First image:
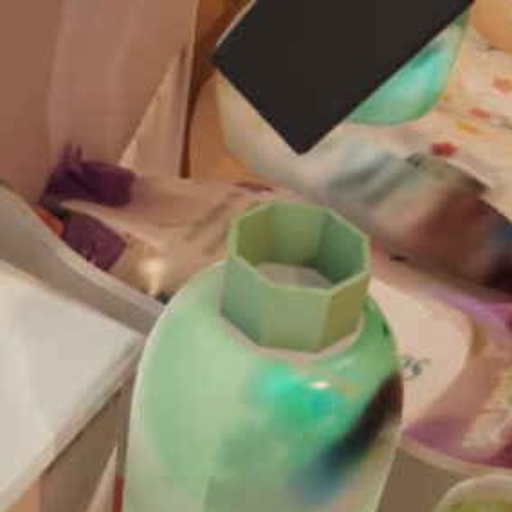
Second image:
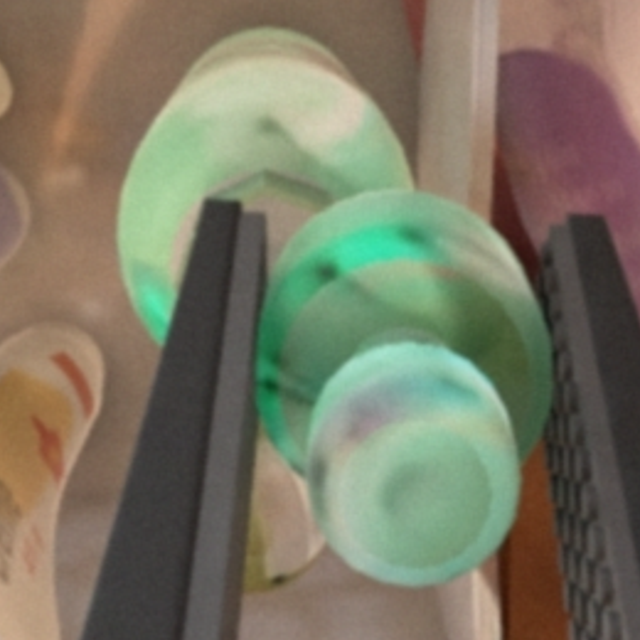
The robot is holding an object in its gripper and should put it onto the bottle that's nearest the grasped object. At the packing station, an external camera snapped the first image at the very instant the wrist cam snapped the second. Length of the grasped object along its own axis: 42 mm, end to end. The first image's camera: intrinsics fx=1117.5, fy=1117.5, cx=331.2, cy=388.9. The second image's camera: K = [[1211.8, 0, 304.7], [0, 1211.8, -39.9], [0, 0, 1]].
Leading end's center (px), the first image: (352, 66)
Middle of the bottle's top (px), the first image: (300, 245)
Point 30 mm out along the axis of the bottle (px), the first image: (330, 101)
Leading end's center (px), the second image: (397, 322)
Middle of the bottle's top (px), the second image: (270, 281)
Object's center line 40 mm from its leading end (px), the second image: (413, 483)
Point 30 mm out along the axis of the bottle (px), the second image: (271, 345)
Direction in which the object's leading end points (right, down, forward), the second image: [0.04, -0.07, 1.00]
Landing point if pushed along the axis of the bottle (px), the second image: (376, 264)
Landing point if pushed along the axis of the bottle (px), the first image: (323, 200)

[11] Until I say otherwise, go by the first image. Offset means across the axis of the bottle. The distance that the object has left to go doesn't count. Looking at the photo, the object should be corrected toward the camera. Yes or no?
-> Yes

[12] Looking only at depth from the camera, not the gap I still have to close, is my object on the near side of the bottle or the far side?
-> It's on the far side.

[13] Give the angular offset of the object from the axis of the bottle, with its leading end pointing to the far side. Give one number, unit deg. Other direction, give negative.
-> 5

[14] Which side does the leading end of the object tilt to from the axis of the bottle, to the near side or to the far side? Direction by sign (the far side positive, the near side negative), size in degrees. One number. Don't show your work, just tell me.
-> 5

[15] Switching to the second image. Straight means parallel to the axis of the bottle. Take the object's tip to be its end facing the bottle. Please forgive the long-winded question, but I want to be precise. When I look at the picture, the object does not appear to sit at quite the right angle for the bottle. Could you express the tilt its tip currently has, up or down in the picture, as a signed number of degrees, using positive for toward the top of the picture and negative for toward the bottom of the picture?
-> +4°

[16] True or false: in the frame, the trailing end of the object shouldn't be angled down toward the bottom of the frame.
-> True
